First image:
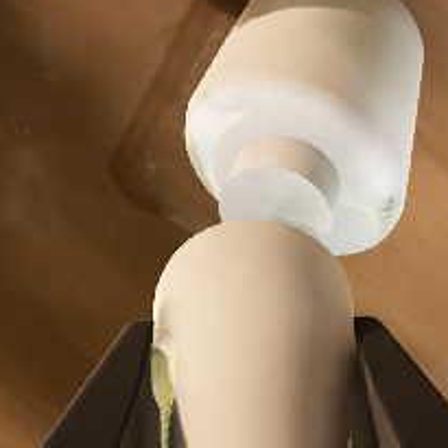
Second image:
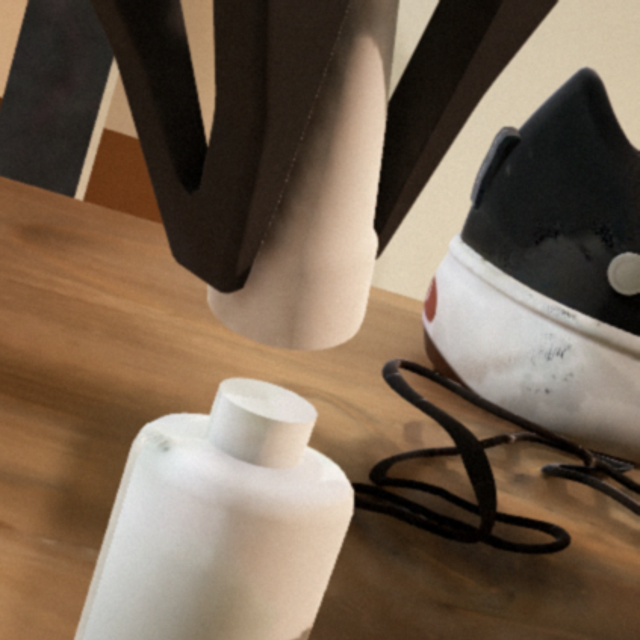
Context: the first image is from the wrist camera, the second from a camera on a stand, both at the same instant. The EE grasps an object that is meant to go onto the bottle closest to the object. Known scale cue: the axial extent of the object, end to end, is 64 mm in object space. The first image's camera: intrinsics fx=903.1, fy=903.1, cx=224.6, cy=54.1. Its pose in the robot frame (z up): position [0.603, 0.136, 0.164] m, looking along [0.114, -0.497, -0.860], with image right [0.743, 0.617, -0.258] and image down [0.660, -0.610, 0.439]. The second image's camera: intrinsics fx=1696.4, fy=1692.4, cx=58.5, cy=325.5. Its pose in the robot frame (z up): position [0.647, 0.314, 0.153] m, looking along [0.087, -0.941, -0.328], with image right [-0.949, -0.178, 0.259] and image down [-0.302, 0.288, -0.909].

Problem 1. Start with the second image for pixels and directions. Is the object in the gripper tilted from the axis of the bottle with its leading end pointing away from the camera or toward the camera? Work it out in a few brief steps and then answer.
If it were straight, the object would be seen about 74° from end-on
It's seen about 60° from end-on
Its back end leans 74 - 60 = 14° toward the camera, so its leading end points away from the camera
Final answer: Away

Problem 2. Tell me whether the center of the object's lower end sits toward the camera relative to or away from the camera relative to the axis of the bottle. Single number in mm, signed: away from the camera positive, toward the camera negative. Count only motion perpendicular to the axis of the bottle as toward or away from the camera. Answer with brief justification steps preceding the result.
The second image: leading end at (283, 307), bottle at (268, 399)
The first image: leading end at (253, 301), bottle at (274, 214)
Let g be the gap along the axis, d the offset away from the second image's camera, and s the offset to the right in the second image
s ≈ -2.2 mm
In the second image it looks 14.1 mm out along the axis: 0.94 g + 0.33 d = 14.1
In the first image it looks 10.8 mm out along the axis: 0.62 g + 0.69 d - 0.36 s = 10.8
Solving: g = 14.5 mm, d = 1.5 mm
Final answer: +1.5

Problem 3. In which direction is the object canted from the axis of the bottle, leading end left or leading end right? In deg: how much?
Right, 5°

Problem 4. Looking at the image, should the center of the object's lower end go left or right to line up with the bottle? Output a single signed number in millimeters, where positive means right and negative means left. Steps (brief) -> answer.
Leading end at (283, 307), bottle at (268, 399)
Gap along the axis ≈ 14.4 mm
Pushed straight on, it lands at (255, 392)
Its miss has a component of 14.1 px left
Scale that way ≈ 6.5 px/mm
Offset = 14.1 / 6.5 = 2.2 mm
Final answer: +2.2
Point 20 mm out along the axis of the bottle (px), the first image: (238, 315)
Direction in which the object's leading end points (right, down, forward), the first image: [0.03, -0.34, 0.94]
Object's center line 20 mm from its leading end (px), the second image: (309, 193)
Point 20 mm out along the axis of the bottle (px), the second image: (307, 281)
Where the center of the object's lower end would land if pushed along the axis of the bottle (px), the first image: (277, 230)

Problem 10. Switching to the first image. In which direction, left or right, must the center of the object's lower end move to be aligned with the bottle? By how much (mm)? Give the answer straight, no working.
Left, 1.2 mm

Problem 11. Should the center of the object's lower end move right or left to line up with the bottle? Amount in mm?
Left, 1.2 mm
